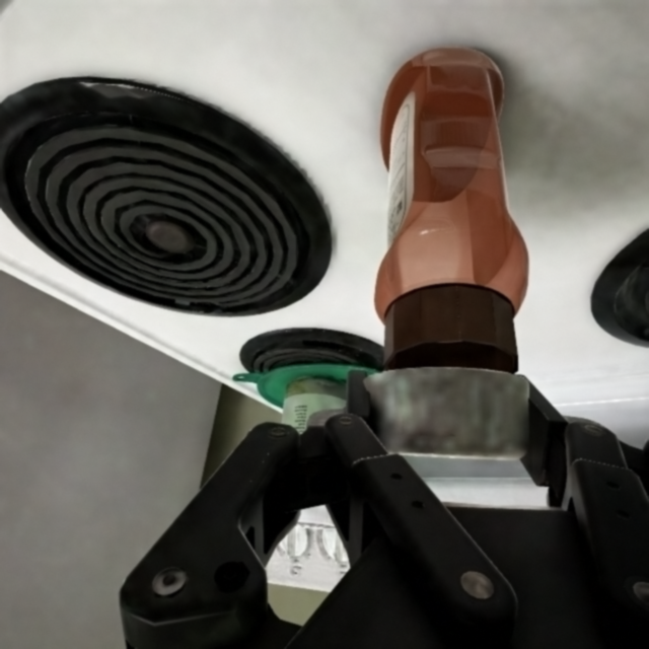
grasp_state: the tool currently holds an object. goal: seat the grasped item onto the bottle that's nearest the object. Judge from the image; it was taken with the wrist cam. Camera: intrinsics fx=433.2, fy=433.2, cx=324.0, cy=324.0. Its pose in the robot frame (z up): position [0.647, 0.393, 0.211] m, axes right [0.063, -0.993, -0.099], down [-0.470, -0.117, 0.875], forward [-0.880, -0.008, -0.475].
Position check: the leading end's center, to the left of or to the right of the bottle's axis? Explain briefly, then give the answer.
Leading end at [442, 383], bottle at [449, 368]
Gap along the axis ≈ 8.9 mm
Pushed straight on, it lands at [441, 359]
Its miss has a component of 8.0 px left
Scale that way ≈ 2.88 px/mm
Offset = 8.0 / 2.88 = 2.8 mm
Answer: Left
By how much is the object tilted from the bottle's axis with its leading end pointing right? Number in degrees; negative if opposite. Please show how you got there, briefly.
Leading end at [442, 383]
20 mm back along its center line: [443, 443]
If it were straight, that would be at [443, 441]
The difference has a component of 0.5 px left
At about 3.18 px/mm, that's 0.5 / 3.18 = 0.2 mm
Its tail end leans asin(0.2 / 20) = 1° that way, so its leading end points right
Answer: 1
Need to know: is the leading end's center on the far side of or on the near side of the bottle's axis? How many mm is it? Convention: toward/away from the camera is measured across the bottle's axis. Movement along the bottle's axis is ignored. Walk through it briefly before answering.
Leading end at [442, 383], bottle at [449, 368]
Gap along the axis ≈ 8.9 mm
Pushed straight on, it lands at [441, 359]
Its miss has a component of 8.9 px to the near side
Scale that way ≈ 1.13 px/mm
Offset = 8.9 / 1.13 = 7.9 mm
Answer: Near side, 7.9 mm
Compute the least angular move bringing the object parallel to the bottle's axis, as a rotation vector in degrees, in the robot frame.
[-3, 11, 0]
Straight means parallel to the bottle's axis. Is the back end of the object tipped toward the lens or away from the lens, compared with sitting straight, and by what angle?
Away from the lens, 12°
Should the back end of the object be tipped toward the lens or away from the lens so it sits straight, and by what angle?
Toward the lens, 12°
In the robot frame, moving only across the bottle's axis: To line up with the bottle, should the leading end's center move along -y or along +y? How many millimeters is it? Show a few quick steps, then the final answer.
Move right ≈ 2.8 mm, along [0.31, -0.95, 0.00]
Move to the far side ≈ 7.8 mm, along [-0.95, -0.31, 0.00]
y: 2.8 × -0.95 + 7.8 × -0.31 = -5.1 mm
Answer: -y, 5.1 mm
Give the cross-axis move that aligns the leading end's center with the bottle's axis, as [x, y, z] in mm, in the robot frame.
[-6.6, -5.1, 0.0]
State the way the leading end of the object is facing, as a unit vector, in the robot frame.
[0.19, 0.05, -0.98]
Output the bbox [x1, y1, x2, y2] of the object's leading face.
[363, 366, 528, 395]
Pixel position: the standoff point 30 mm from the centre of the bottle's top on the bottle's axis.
[453, 451]
